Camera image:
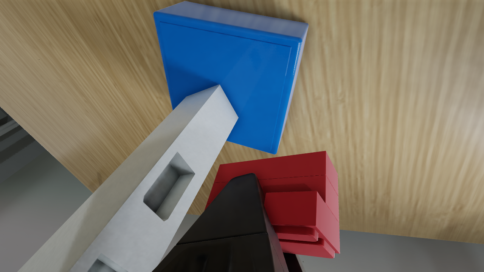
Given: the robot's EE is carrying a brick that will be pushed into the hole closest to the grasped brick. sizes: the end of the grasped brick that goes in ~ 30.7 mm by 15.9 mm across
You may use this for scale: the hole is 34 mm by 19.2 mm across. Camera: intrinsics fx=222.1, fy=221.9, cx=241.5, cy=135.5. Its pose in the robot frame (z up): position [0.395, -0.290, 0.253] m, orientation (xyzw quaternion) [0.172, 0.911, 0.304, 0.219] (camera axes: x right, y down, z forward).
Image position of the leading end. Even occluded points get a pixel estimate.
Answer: (220, 203)
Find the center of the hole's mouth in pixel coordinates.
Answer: (171, 185)
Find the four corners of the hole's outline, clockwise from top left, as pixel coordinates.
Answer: (177, 151), (195, 173), (165, 223), (140, 199)
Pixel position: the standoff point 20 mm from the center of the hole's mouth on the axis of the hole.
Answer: (199, 182)
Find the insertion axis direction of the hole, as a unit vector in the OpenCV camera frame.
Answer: [-0.85, 0.18, 0.50]
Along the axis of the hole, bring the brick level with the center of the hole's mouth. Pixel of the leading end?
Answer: (166, 205)
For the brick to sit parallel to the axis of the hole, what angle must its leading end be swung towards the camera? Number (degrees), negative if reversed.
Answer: +2
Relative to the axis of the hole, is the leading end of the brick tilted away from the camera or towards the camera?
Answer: away
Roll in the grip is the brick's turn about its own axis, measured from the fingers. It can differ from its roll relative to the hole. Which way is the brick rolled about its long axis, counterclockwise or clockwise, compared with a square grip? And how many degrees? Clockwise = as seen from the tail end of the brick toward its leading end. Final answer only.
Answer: counterclockwise, 12 degrees
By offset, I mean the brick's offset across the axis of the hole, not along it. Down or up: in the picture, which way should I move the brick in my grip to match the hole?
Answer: up
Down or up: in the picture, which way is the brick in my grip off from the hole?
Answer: down
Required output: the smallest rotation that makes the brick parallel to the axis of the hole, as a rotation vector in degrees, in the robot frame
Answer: [0, -2, -1]
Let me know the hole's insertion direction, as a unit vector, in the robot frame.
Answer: [1.00, 0.00, 0.00]
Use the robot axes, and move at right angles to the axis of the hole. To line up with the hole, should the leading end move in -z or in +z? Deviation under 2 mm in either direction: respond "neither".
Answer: -z
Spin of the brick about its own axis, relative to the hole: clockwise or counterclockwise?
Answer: counterclockwise
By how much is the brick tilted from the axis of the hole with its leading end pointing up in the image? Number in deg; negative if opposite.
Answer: +1
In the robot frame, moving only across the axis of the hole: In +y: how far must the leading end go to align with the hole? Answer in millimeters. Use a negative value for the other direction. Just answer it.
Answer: -4
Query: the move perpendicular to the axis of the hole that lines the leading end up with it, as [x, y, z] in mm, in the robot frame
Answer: [0.0, -3.9, -10.1]
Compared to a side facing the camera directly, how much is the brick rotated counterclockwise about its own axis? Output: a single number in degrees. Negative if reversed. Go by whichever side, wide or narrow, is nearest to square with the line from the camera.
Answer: -25
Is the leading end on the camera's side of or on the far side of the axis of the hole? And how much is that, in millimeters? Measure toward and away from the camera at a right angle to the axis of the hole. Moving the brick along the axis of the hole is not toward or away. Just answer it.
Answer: camera's side, 4 mm
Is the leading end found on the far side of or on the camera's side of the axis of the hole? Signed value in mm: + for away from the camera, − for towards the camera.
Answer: -4
